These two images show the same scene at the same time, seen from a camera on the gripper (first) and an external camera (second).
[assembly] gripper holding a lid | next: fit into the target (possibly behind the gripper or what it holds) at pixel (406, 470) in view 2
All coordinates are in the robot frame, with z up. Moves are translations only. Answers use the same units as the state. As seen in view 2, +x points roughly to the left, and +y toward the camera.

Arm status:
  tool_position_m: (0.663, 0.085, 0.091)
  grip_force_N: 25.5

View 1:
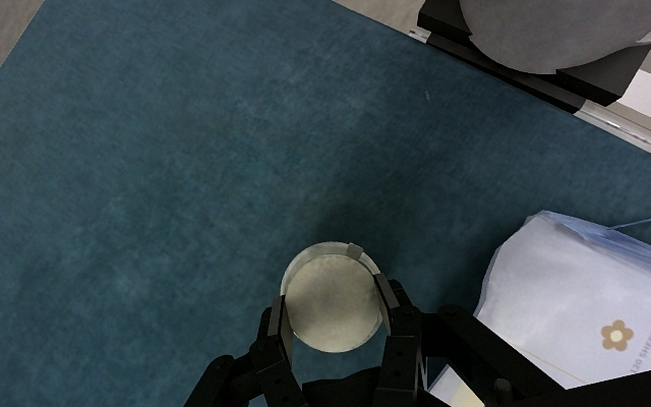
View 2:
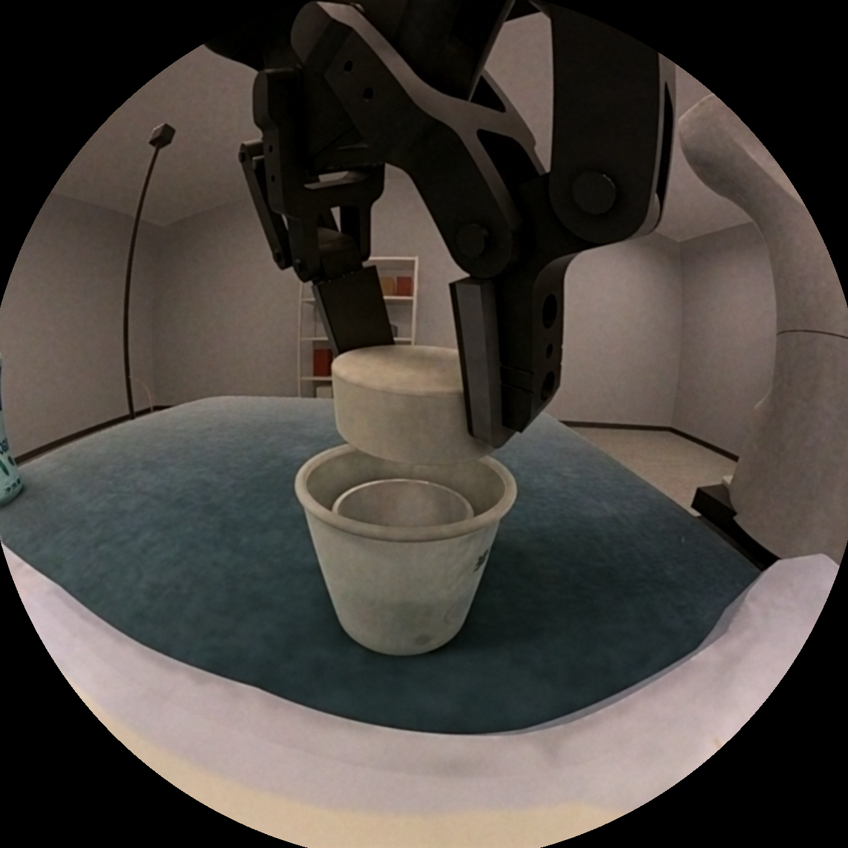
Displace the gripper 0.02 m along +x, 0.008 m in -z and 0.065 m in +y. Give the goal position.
(0.683, 0.150, 0.083)
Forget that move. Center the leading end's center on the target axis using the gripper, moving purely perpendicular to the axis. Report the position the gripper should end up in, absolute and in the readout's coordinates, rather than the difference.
(0.668, 0.084, 0.091)
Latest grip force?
25.5 N
